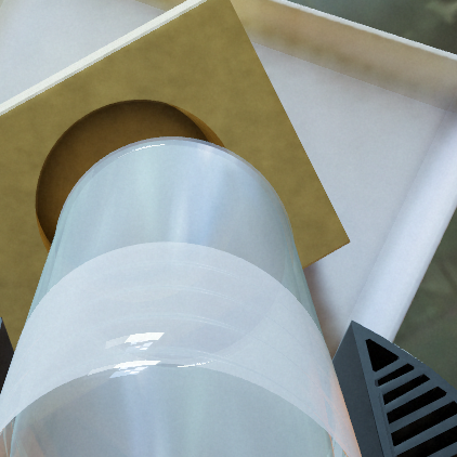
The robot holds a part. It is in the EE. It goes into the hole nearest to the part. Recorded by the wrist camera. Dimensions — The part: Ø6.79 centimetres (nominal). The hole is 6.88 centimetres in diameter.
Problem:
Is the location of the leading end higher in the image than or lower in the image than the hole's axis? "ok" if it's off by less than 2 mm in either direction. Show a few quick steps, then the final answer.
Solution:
Leading end at (172, 253), hole at (138, 202)
Gap along the axis ≈ 35.1 mm
Pushed straight in, it lands at (149, 224)
Its miss has a component of 22.1 px down in the image
Scale that way ≈ 2.93 px/mm
Offset = 22.1 / 2.93 = 7.5 mm
Answer: Lower
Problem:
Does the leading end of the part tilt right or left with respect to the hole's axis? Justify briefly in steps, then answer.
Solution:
Leading end at (172, 253)
50 mm back along its center line: (170, 321)
If it were straight, that would be at (222, 318)
The difference has a component of 50.7 px left
At about 4.54 px/mm, that's 50.7 / 4.54 = 11.2 mm
Its rear end leans asin(11.2 / 50) = 13° that way, so its leading end points right
Answer: Right
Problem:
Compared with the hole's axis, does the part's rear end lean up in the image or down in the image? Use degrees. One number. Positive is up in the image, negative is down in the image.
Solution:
-1
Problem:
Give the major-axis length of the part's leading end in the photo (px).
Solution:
240 px
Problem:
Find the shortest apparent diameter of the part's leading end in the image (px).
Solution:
228 px
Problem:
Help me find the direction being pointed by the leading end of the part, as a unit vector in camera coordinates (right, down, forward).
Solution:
[0.12, -0.14, 0.98]
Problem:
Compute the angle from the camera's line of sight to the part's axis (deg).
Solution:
17°
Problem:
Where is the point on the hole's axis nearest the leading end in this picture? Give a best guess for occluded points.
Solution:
(159, 228)
